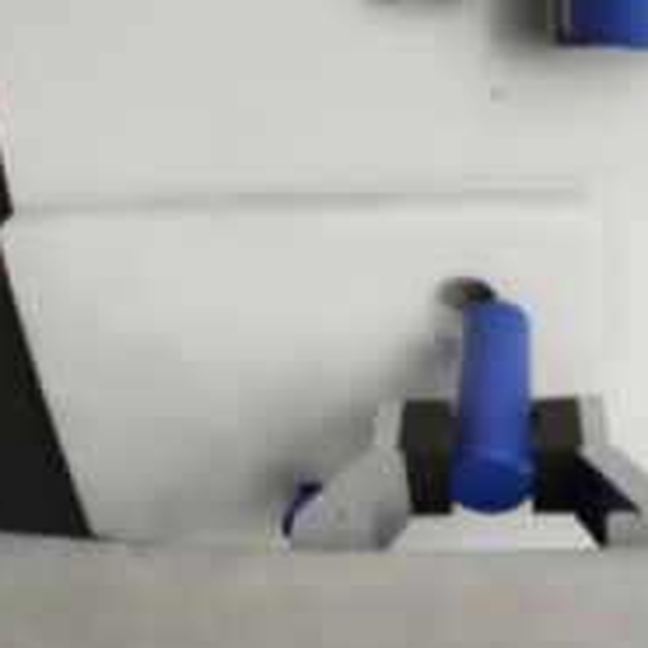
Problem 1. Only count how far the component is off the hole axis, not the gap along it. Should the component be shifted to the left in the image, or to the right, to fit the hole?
It should be shifted to the left.
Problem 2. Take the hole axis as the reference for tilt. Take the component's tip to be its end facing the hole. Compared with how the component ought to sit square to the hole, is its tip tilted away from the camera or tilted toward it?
Toward it
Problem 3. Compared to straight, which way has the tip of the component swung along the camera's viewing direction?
Toward the camera
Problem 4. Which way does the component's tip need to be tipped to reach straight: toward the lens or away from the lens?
Away from the lens, by 5.9°.
